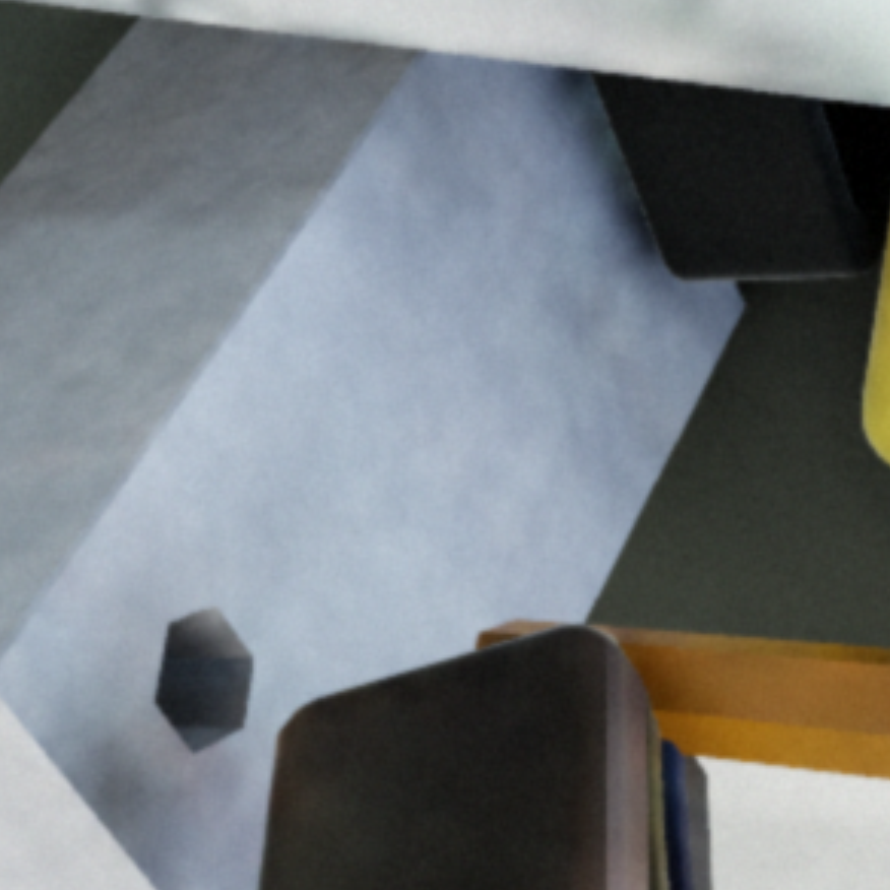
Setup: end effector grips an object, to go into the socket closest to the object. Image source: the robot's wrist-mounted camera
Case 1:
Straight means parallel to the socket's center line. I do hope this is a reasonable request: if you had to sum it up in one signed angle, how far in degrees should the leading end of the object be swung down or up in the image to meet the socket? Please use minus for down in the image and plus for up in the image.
-5°
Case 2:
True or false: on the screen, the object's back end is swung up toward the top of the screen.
False
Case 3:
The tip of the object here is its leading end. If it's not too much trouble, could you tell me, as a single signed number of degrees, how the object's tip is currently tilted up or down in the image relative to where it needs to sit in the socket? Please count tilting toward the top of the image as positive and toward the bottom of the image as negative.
+5°
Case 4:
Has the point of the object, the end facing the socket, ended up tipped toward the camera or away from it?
Away from it
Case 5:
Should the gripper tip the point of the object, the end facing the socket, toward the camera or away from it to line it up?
Toward the camera
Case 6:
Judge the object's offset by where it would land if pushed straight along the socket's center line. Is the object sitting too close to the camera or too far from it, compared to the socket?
Too close
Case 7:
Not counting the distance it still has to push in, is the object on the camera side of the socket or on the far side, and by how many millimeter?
On the camera side, 4.7 mm.
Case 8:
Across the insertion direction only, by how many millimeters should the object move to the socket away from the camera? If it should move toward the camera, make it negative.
+4.7 mm
